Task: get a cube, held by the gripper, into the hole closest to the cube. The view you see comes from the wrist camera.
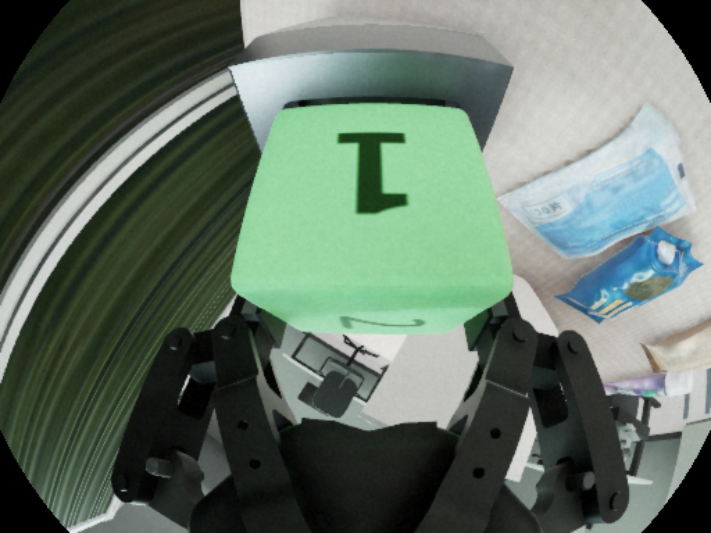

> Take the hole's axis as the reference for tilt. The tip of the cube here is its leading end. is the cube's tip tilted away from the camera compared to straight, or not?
no

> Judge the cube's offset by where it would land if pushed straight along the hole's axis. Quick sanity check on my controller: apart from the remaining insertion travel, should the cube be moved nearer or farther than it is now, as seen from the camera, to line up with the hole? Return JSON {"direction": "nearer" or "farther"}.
{"direction": "farther"}

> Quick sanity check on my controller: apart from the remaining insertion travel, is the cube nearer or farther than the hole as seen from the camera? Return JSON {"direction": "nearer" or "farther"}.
{"direction": "nearer"}
